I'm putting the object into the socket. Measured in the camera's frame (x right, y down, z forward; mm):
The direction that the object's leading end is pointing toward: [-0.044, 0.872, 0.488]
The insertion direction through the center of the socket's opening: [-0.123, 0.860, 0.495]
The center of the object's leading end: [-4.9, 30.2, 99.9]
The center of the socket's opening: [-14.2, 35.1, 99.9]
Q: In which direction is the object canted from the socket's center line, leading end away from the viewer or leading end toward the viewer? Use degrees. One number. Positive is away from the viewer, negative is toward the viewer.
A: -1
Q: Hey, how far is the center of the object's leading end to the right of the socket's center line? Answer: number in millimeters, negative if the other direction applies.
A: 8.7
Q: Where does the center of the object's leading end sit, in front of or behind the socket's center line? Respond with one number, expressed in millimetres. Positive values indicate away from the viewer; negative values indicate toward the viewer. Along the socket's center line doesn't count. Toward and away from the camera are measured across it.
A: 2.4
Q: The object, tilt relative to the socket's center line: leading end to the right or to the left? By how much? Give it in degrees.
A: right, 5°
